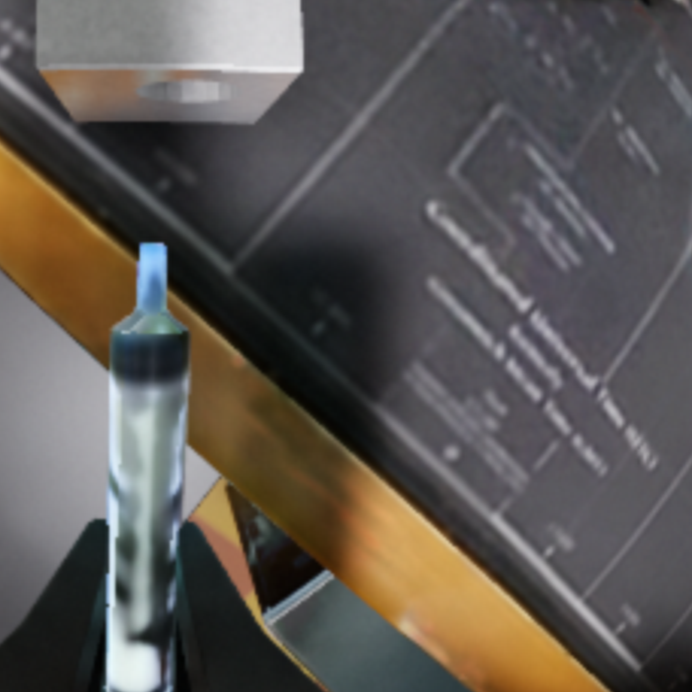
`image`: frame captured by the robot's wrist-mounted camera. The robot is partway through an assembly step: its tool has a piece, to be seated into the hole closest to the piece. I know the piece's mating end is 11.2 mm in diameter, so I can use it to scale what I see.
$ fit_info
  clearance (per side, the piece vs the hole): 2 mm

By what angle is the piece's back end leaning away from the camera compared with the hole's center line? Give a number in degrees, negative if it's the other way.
0
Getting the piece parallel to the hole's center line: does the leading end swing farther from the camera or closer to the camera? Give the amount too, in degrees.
0°
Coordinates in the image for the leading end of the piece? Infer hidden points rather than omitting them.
[152, 243]
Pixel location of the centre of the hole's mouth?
[189, 91]
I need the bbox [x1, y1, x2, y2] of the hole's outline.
[135, 80, 244, 102]
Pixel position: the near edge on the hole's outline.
[191, 80]
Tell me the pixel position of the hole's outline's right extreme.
[244, 92]
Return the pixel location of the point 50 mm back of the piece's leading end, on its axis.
[142, 572]
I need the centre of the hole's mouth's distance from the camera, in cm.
10.0 cm
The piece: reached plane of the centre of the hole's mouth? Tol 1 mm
No
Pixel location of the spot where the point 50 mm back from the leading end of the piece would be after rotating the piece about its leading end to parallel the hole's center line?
[147, 572]
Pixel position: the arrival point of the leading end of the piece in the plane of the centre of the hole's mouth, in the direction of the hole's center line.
[153, 91]
